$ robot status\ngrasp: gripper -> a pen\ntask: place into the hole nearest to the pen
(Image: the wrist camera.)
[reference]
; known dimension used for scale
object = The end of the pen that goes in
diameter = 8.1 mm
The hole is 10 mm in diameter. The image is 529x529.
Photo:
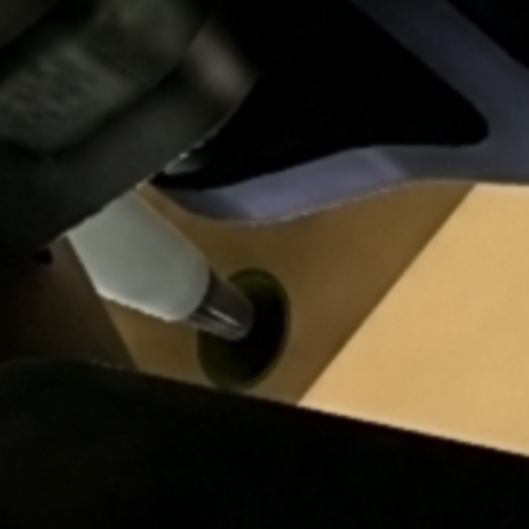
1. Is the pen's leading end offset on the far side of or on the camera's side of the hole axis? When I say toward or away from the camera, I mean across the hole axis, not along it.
camera's side
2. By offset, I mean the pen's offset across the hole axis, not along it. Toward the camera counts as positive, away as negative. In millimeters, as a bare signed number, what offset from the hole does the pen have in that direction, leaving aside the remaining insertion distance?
1.7
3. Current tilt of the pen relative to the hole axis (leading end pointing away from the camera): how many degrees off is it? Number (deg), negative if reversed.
2
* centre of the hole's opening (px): (242,328)
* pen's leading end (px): (238,319)
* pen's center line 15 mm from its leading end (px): (131,253)
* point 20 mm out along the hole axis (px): (92,244)
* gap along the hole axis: 2.5 mm
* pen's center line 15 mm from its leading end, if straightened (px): (125,255)
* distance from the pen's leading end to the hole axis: 1.8 mm
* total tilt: 3°
